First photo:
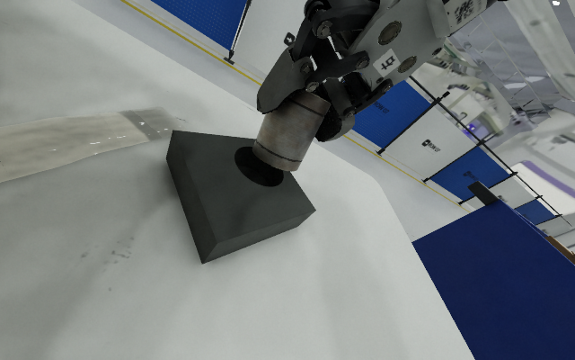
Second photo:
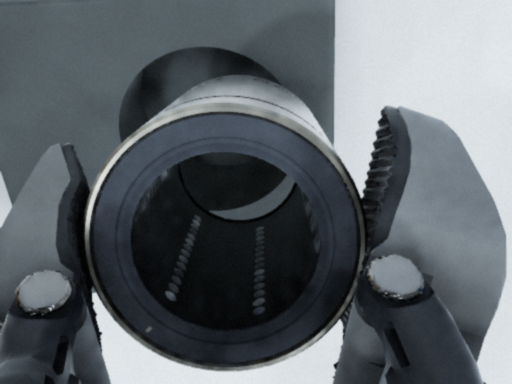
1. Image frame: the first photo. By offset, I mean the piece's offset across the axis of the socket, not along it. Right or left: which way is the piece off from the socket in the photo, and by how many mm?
Right, 9 mm
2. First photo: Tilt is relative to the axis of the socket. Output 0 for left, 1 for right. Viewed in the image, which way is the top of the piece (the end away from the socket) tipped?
0
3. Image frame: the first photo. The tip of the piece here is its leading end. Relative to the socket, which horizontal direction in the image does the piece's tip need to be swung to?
Left
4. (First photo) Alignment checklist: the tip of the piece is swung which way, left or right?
right
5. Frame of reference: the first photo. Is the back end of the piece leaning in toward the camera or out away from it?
away
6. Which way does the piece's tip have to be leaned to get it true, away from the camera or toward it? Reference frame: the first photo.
Away
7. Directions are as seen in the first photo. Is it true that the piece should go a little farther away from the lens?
No
